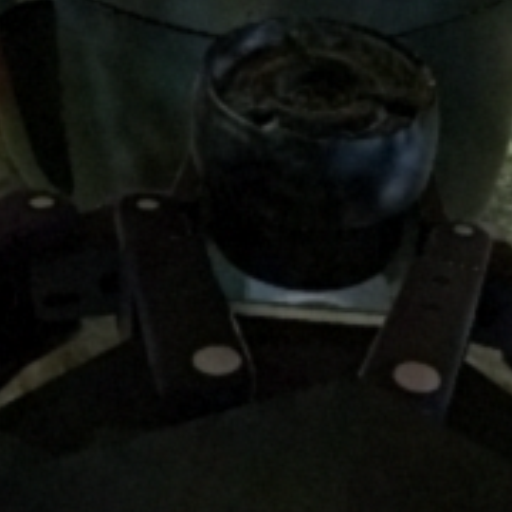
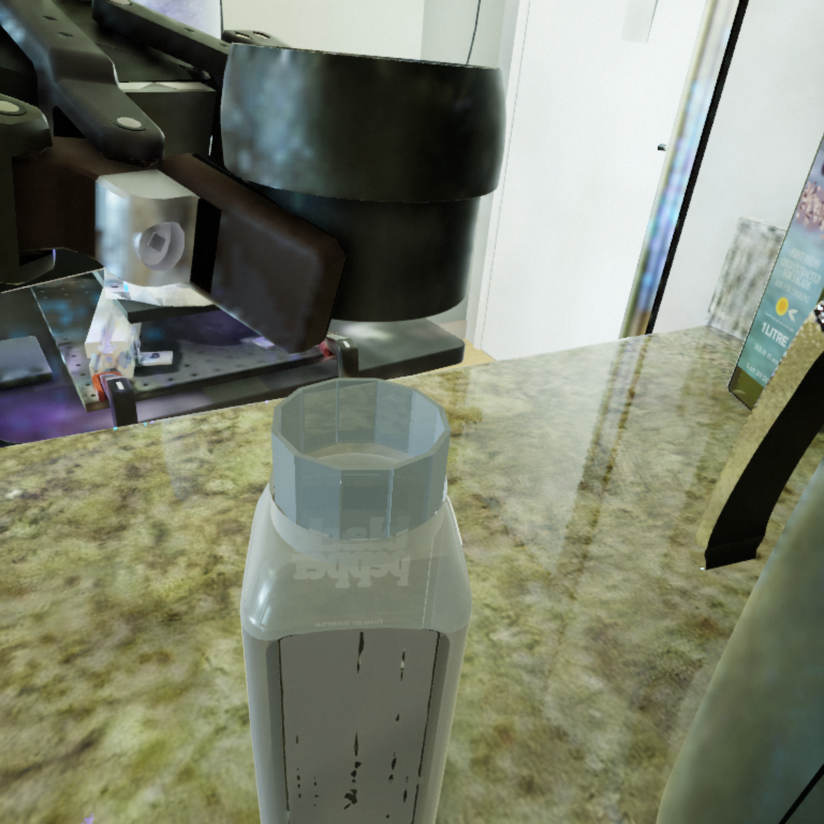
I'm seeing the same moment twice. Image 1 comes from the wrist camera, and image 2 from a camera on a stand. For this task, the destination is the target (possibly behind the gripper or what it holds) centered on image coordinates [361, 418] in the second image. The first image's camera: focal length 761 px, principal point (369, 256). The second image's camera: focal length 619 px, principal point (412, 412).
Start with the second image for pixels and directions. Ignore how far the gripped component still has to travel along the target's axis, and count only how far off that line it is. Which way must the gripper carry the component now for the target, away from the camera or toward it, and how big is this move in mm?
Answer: Toward the camera, 7.6 mm.
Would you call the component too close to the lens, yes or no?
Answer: No
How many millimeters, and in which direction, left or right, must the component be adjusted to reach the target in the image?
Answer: 1.6 mm, right
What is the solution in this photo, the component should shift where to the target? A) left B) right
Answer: B
